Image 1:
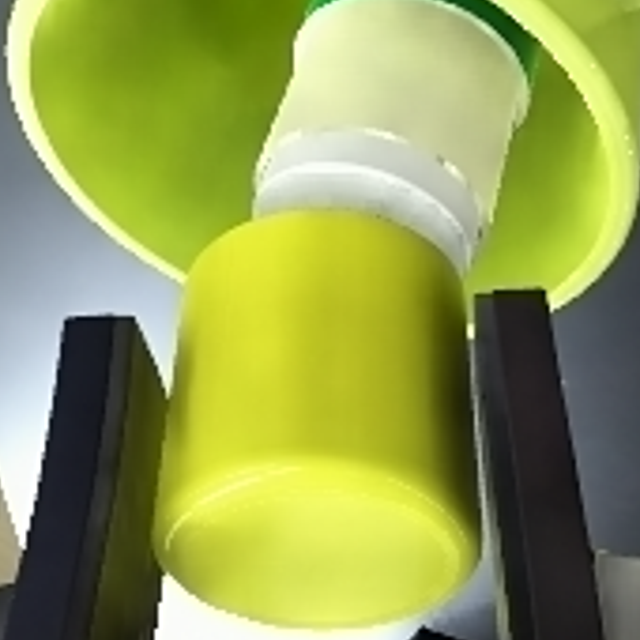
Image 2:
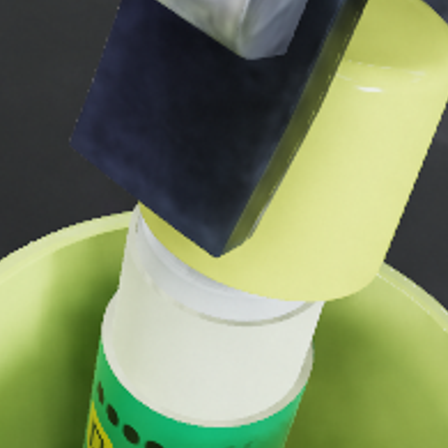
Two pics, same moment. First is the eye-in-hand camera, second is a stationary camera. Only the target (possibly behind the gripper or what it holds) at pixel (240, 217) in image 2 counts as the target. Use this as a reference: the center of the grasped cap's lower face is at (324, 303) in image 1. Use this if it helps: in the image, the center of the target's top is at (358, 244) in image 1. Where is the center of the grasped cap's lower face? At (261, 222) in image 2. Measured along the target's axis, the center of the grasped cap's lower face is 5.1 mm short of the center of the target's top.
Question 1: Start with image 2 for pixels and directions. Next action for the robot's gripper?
Tilt the grasped cap's tail end 3 degrees left and 14 degrees toward the camera, pivoting on its leading end. Shift the grasped cap 2.7 mm left and 4.8 mm away from the camera. Then push it straight on.

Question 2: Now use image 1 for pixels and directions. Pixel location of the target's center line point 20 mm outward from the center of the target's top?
(309, 406)

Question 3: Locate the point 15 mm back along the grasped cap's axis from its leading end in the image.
(321, 423)

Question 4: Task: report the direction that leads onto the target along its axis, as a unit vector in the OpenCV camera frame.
[0.25, -0.69, 0.68]

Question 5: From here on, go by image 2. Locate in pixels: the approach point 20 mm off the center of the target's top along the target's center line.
(269, 100)

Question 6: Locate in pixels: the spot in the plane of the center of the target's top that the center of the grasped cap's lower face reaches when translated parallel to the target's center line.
(254, 249)

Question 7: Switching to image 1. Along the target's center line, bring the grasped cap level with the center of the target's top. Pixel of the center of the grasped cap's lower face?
(336, 265)

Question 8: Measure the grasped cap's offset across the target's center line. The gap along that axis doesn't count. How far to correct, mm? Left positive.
-1.7 mm
